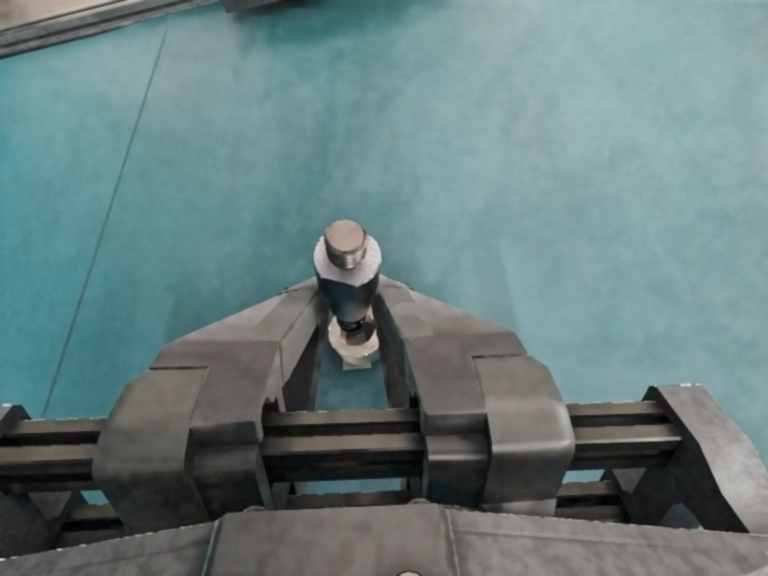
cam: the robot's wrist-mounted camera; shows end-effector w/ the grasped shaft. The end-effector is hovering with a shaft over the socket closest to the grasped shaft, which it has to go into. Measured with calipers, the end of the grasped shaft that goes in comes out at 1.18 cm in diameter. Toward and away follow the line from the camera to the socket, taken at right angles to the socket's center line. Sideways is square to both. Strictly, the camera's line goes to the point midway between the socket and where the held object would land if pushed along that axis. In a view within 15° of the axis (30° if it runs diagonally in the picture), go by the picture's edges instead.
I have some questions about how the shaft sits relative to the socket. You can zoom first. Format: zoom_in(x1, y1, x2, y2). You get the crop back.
zoom_in(290, 260, 410, 380)
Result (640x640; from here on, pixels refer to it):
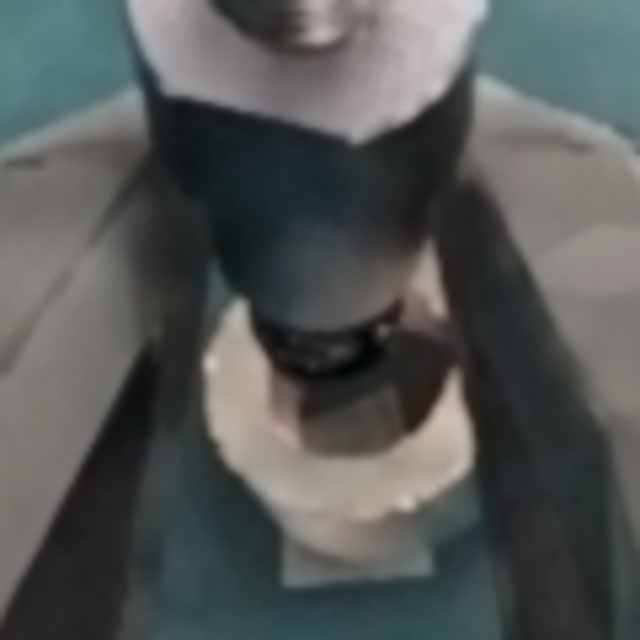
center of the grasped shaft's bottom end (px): [327, 323]
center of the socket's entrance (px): [358, 367]
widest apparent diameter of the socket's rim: 193 px
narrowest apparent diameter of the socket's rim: 170 px
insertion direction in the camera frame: [0.18, 0.47, 0.86]
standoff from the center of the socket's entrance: 8 mm
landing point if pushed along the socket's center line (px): [354, 366]
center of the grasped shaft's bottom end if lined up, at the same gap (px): [331, 324]
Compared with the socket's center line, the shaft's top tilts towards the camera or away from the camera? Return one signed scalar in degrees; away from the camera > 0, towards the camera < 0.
-10.9
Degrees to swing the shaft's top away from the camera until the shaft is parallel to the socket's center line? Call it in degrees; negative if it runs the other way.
10.9
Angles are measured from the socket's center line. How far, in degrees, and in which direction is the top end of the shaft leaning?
8.9° to the right
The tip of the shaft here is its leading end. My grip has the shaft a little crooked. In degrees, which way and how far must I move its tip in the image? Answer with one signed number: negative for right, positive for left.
-8.9°
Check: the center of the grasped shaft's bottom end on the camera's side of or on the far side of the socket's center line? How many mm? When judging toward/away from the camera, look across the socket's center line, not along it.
0 mm
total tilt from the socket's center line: 14.0°
